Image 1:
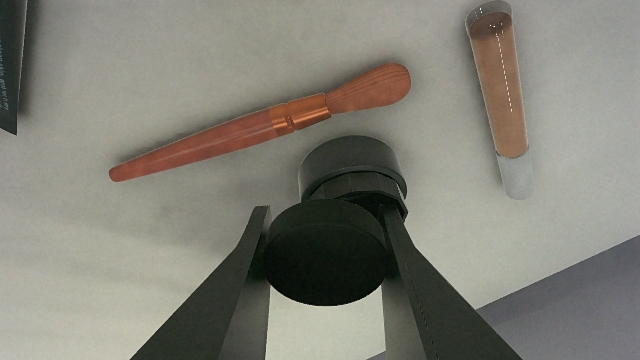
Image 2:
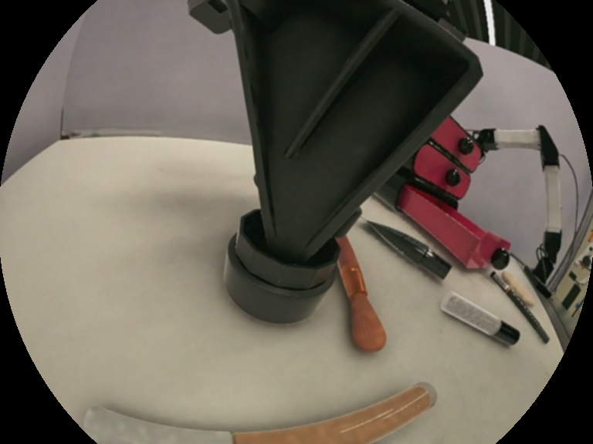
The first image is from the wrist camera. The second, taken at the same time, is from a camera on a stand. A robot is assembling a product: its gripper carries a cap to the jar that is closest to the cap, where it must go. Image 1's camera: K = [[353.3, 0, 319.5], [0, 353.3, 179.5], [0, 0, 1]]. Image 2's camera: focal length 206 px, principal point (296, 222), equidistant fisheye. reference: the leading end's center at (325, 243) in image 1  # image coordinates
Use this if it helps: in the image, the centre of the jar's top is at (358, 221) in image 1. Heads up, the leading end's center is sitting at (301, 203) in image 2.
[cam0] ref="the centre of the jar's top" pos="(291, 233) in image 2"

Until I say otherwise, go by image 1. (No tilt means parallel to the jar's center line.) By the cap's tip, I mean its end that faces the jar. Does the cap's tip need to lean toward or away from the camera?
It needs to lean toward the camera.
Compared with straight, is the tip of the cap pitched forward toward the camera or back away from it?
The tip is pitched back away from the camera.
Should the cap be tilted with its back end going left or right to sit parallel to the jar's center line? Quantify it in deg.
5 degrees right
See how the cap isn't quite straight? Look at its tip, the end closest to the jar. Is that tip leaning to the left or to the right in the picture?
Right
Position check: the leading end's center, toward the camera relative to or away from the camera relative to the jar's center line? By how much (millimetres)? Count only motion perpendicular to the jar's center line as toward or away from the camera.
0.4 mm away
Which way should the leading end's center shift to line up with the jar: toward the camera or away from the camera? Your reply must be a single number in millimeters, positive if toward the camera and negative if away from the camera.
0.4
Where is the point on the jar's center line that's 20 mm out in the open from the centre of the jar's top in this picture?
(367, 265)
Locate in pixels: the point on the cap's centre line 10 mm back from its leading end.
(325, 263)
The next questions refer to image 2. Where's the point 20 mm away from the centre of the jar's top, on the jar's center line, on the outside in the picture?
(308, 186)
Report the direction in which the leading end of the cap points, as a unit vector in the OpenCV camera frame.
[-0.52, 0.78, 0.34]
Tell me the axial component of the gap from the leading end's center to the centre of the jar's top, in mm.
7.6
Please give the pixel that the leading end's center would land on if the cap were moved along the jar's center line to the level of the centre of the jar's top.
(296, 218)
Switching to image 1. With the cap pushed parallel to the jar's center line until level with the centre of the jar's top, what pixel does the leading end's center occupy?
(323, 227)
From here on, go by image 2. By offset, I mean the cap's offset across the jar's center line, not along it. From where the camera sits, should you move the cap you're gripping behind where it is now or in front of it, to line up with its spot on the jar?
In front
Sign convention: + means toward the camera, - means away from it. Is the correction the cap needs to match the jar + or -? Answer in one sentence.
The correction is +.
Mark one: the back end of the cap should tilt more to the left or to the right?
left
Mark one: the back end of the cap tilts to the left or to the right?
right
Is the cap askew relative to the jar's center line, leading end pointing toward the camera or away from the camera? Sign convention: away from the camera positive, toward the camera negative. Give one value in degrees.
-5
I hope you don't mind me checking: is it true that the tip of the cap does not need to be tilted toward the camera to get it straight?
Yes
